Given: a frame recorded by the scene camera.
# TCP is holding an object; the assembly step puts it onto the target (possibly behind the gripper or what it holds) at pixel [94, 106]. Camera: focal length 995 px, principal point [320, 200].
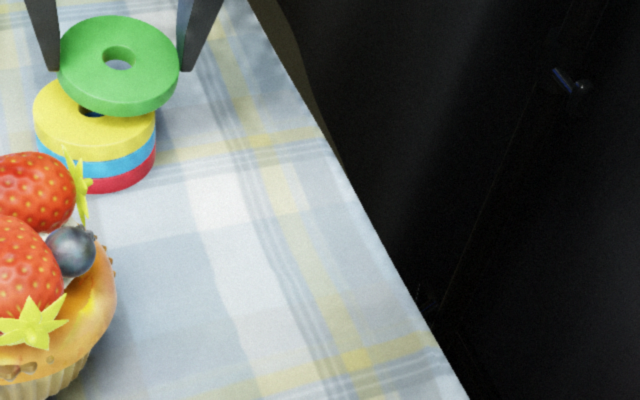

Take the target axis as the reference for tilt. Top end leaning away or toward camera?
toward
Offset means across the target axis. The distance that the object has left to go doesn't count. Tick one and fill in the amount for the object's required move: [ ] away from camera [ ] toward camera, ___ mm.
Toward camera, 6.9 mm
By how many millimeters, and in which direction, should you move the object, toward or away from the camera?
6.9 mm toward the camera
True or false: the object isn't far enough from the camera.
False
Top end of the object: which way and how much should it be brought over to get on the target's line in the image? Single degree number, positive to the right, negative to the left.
-6°
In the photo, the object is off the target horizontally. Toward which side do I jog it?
The left side
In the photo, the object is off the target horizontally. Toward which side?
The right side
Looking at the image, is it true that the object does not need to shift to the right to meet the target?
Yes
